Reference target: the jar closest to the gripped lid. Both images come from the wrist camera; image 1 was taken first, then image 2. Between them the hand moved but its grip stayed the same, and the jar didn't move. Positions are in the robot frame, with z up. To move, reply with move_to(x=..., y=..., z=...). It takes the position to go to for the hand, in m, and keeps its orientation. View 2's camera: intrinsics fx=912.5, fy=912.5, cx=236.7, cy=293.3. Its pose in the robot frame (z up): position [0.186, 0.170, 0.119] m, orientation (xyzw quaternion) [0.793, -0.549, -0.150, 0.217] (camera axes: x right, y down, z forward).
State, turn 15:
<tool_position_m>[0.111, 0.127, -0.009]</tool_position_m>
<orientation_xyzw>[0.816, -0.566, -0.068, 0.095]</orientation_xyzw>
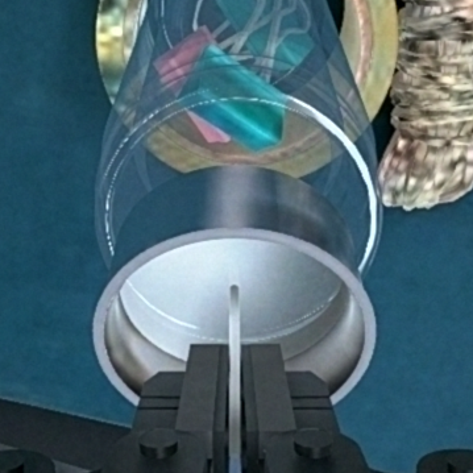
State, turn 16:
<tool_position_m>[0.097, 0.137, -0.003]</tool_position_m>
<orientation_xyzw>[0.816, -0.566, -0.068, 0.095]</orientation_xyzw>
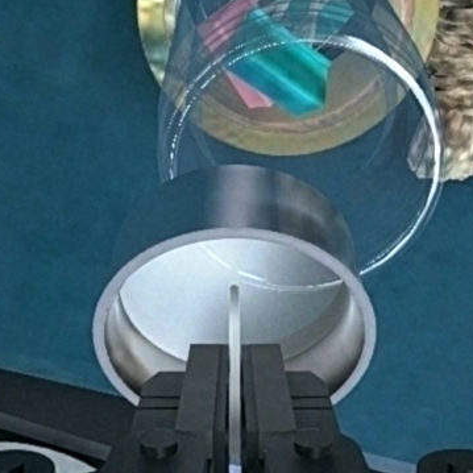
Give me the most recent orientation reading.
[0.816, -0.566, -0.068, 0.095]
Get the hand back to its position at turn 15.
move_to(x=0.111, y=0.127, z=-0.009)
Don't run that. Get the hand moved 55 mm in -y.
move_to(x=0.097, y=0.082, z=-0.003)
